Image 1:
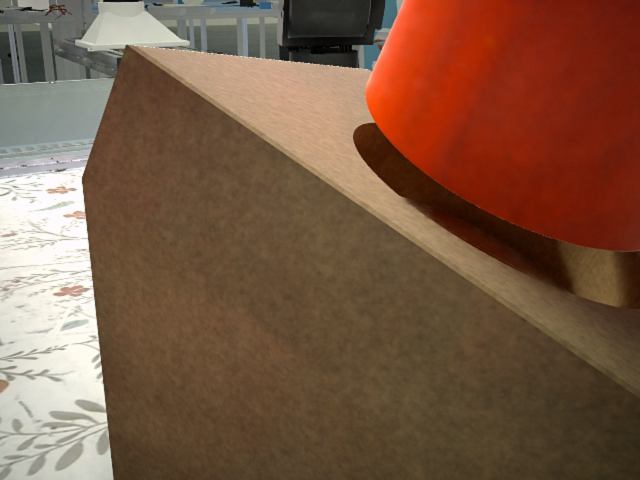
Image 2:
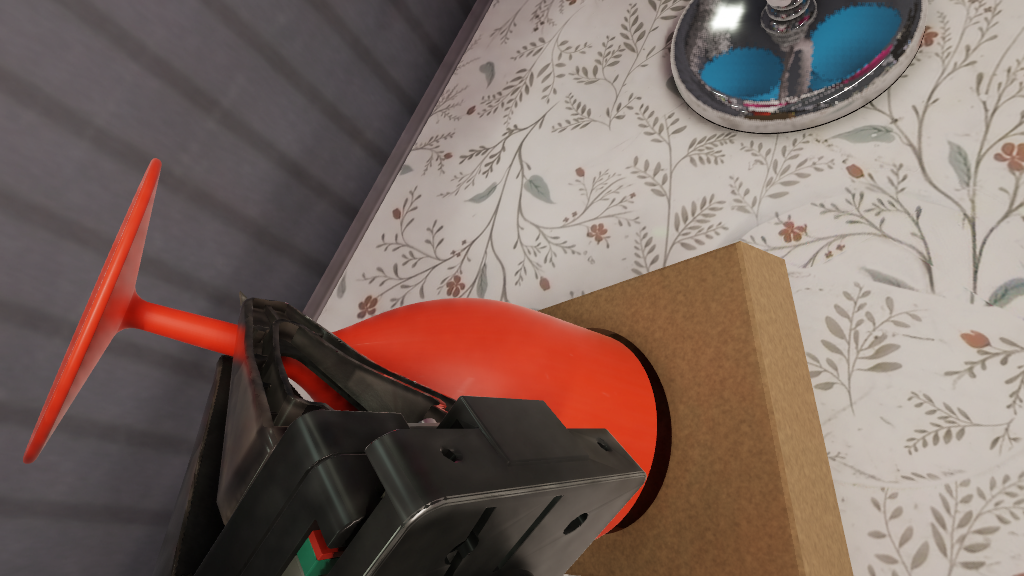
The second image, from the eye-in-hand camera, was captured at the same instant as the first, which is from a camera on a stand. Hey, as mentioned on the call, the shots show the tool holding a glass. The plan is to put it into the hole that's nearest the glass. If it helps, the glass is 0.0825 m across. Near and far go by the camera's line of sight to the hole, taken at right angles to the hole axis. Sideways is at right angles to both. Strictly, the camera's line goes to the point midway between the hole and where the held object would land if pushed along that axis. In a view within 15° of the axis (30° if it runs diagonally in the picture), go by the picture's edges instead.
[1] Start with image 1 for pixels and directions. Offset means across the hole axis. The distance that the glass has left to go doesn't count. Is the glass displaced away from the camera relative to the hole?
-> Yes
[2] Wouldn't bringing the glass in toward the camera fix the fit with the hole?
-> Yes
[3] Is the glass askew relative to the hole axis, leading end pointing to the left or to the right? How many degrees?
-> right, 1.4°
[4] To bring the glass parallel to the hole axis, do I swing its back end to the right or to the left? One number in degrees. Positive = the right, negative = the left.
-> 1.4
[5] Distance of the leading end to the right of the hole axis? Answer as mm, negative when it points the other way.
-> -4.4
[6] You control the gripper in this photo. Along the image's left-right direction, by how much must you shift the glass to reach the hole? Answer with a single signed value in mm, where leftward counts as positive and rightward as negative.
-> -4.4 mm
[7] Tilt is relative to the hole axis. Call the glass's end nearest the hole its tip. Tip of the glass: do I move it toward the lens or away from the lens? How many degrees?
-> Toward the lens, 10.7°
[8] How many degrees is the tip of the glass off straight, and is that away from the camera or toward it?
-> 10.7°, away from the camera
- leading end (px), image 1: (519, 147)
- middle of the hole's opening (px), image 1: (506, 204)
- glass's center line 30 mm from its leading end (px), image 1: (579, 36)
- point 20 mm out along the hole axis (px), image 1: (547, 134)
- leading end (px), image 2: (573, 433)
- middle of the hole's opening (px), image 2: (585, 427)
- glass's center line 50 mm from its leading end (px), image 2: (474, 407)
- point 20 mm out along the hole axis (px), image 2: (552, 427)
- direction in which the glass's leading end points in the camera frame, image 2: [0.76, 0.33, 0.56]
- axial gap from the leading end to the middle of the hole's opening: 13.4 mm
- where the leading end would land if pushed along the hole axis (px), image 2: (595, 433)
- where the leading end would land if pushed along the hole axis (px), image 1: (492, 192)
